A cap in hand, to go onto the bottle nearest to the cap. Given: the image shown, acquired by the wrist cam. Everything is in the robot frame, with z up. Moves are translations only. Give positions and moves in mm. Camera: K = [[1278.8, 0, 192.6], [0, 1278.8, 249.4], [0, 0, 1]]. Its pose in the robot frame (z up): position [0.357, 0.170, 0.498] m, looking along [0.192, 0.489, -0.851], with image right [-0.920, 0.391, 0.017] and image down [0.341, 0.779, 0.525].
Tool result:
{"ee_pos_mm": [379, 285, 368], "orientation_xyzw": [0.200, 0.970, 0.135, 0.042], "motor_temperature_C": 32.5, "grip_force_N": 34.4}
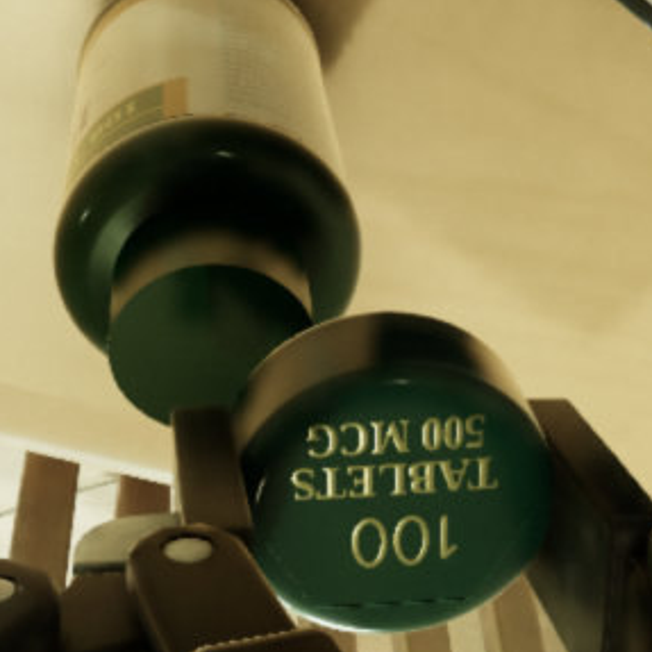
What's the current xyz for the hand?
[379, 285, 368]
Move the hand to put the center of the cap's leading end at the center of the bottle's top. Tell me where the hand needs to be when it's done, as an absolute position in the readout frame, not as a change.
[399, 280, 344]
